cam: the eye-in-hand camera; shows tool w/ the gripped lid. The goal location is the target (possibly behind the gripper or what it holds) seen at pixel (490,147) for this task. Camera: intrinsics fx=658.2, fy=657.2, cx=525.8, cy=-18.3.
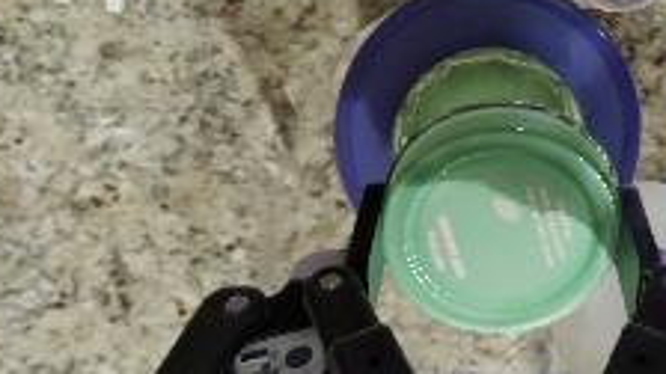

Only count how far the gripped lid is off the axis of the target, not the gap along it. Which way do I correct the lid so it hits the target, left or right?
left
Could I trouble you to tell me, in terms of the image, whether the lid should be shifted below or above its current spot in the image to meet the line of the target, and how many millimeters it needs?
Above, 12.1 mm
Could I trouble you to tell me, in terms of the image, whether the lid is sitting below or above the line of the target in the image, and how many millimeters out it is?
Below, 12.1 mm
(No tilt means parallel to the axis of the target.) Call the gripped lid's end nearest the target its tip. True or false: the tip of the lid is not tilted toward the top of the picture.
False
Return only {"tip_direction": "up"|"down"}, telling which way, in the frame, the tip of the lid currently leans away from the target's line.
{"tip_direction": "up"}
